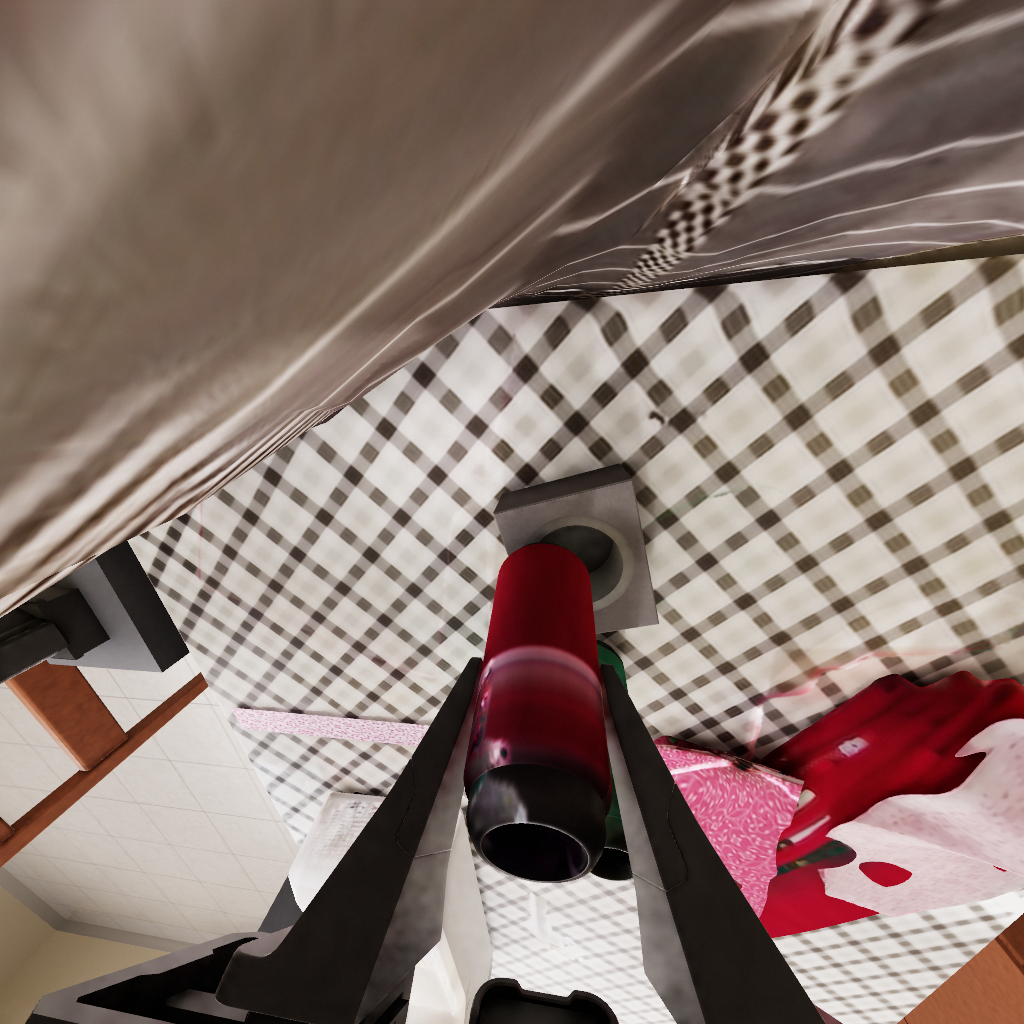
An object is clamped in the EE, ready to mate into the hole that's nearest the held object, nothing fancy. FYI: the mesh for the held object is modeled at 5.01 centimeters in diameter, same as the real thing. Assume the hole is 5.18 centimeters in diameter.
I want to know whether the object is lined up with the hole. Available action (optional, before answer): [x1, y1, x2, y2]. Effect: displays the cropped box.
[290, 350, 800, 860]
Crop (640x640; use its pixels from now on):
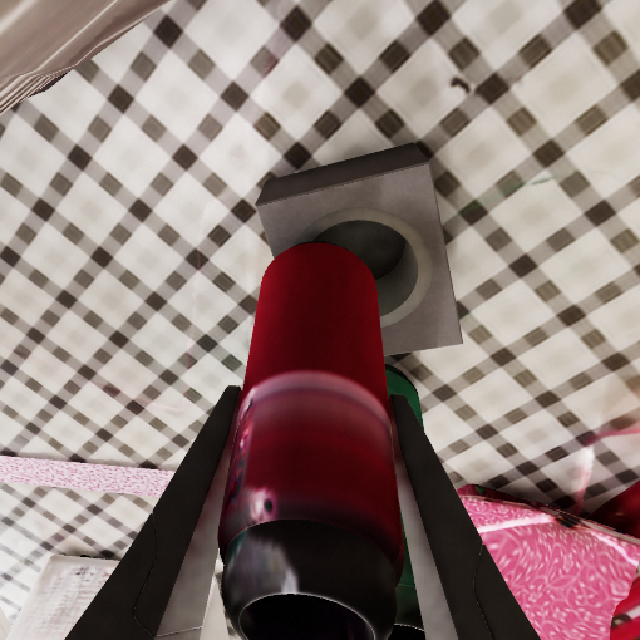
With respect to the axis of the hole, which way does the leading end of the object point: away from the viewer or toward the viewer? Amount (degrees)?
1° toward
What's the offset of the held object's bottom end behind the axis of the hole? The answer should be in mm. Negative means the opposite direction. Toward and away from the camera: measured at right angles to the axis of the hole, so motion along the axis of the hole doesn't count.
3.1
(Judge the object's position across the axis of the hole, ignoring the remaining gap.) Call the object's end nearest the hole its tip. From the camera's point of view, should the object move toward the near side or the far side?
Toward the near side.
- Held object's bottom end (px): (318, 284)
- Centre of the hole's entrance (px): (358, 272)
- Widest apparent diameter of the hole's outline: 117 px
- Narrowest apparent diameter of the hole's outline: 100 px
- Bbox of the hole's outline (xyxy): [301, 220, 417, 319]
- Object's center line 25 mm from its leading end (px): (316, 319)
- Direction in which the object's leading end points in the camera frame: [0.11, -0.37, 0.92]
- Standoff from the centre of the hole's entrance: 4.0 mm
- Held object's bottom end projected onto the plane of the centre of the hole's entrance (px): (318, 279)
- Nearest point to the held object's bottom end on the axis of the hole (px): (359, 277)
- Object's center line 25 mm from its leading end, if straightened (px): (316, 319)
